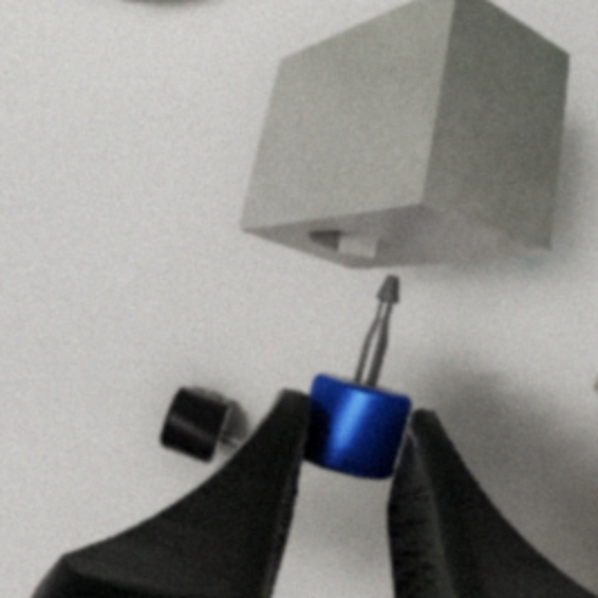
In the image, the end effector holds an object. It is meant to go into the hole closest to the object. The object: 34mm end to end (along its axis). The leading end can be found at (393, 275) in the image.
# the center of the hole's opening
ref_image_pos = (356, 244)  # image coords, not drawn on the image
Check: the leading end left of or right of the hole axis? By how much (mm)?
right, 7.3 mm

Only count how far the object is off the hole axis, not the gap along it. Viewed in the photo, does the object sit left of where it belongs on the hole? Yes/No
No

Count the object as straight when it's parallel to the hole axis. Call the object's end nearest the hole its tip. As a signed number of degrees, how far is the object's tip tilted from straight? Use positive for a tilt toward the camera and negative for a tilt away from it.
+6°

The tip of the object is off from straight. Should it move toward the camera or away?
away

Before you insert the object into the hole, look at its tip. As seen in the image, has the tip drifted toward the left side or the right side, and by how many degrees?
The right side, 4 degrees

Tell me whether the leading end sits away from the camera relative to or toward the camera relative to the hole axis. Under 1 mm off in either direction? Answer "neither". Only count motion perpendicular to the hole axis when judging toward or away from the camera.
away

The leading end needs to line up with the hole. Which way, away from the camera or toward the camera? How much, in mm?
toward, 3.6 mm

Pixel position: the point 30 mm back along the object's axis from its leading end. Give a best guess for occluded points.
(348, 441)

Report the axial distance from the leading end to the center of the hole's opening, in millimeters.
3.4 mm

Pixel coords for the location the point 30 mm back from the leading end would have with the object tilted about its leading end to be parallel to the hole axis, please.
(362, 446)

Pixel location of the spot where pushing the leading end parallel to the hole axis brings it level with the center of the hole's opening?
(397, 257)

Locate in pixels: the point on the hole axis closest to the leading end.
(352, 264)
